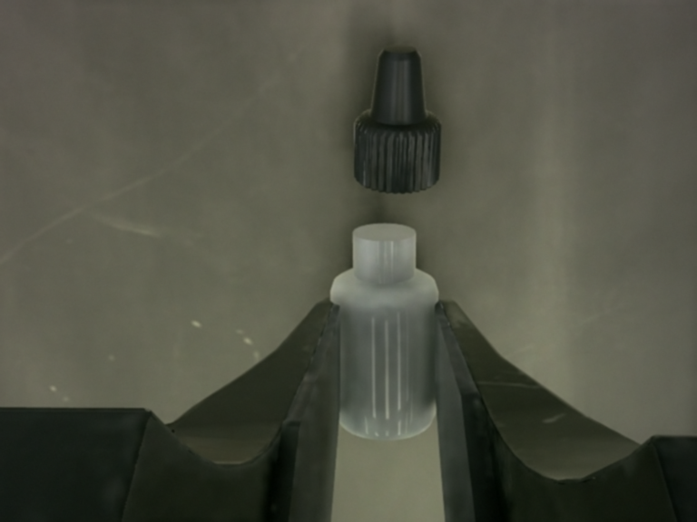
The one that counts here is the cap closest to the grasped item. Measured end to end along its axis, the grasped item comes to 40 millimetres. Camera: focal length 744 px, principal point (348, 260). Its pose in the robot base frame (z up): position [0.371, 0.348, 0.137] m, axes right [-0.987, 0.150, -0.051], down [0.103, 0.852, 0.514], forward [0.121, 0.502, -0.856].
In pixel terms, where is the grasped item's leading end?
(384, 232)

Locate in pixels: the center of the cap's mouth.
(396, 177)

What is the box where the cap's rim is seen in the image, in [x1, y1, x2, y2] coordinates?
[362, 163, 431, 192]

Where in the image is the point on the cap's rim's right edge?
(431, 178)

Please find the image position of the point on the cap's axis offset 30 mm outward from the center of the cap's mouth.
(392, 311)

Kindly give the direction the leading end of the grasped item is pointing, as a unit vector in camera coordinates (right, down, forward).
[-0.01, -0.95, -0.32]

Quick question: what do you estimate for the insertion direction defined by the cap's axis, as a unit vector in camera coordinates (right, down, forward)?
[0.00, -0.86, -0.51]

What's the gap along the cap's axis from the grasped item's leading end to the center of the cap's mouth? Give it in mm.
10.0 mm

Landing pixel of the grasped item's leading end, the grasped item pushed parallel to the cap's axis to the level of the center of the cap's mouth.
(385, 183)

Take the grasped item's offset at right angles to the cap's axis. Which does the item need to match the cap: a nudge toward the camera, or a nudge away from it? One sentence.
It needs a nudge away from the camera.

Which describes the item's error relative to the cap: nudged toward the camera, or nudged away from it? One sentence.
It's nudged toward the camera.

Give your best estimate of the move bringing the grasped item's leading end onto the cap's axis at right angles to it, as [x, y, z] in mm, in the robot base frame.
[-2.0, 0.3, -2.9]

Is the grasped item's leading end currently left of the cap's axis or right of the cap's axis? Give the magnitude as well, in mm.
Left, 2.0 mm

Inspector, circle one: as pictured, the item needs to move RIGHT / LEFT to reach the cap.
Right

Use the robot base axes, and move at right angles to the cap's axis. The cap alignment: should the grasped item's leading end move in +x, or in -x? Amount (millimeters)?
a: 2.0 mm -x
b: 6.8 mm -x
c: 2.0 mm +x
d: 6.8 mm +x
a

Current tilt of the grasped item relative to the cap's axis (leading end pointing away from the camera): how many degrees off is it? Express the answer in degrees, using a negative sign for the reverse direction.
+11.8

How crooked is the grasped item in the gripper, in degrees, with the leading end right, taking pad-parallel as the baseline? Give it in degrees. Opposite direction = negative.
+0.5

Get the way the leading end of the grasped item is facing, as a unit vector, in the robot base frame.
[-0.12, -0.97, -0.21]

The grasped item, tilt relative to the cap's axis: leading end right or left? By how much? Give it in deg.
Left, 1.4°
